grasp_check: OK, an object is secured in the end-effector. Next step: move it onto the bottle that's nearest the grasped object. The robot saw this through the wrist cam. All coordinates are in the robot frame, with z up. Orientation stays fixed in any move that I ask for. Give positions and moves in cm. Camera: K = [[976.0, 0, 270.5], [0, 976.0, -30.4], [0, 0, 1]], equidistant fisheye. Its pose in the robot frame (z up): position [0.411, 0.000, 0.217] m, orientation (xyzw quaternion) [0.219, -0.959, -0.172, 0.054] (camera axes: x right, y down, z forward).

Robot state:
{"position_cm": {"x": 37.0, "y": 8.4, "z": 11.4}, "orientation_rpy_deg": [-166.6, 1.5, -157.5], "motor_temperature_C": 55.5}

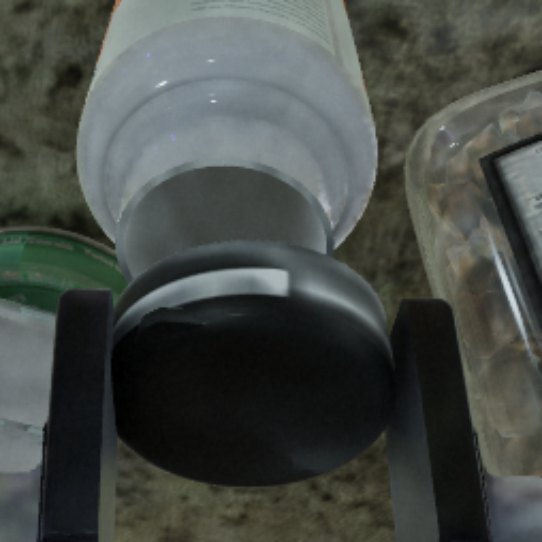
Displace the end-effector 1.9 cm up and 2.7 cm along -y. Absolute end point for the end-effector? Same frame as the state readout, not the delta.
{"x": 37.0, "y": 5.7, "z": 13.3}
